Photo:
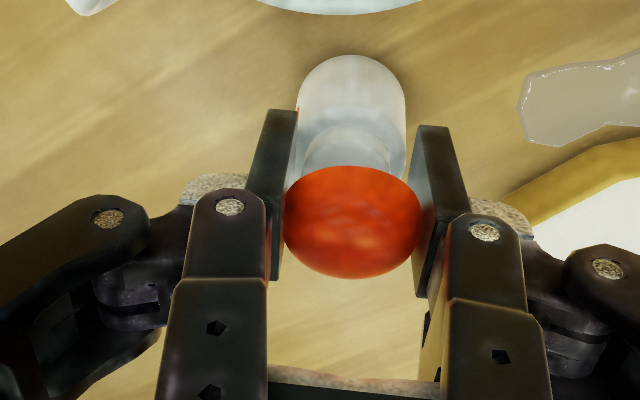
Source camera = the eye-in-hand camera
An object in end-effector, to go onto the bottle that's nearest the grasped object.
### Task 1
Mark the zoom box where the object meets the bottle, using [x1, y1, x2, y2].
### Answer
[220, 80, 460, 320]
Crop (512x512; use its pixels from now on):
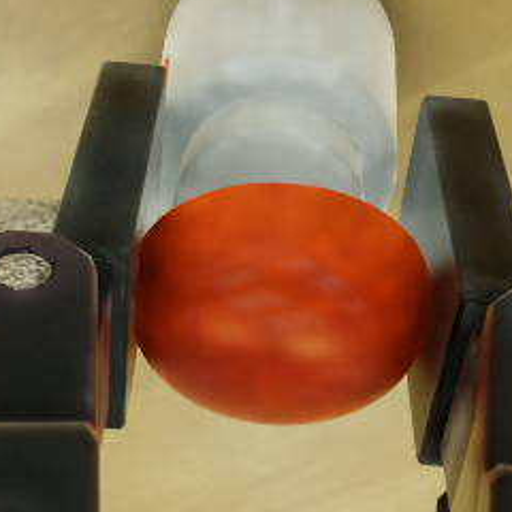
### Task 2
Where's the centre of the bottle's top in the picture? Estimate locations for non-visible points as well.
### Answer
[268, 217]
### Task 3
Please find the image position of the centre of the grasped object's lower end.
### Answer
[279, 280]
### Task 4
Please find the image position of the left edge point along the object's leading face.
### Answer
[132, 271]
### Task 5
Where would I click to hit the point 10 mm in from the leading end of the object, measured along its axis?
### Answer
[275, 362]
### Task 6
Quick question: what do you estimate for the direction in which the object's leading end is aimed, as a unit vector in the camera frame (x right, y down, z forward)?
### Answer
[0.08, -0.77, 0.63]
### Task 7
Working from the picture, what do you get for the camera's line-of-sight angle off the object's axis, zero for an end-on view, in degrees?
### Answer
51.5
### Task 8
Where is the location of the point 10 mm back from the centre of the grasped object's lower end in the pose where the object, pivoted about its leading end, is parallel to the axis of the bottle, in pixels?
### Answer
[277, 336]
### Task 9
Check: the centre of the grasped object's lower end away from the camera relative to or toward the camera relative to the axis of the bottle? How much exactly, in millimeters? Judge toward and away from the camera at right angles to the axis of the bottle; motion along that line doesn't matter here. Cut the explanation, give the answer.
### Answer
2.3 mm toward
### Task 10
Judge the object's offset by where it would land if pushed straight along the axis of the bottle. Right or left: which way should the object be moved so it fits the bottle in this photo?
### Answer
left
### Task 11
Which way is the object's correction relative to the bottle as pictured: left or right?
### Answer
Left
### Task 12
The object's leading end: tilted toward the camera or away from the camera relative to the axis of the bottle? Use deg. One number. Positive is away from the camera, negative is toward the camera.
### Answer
-20.0
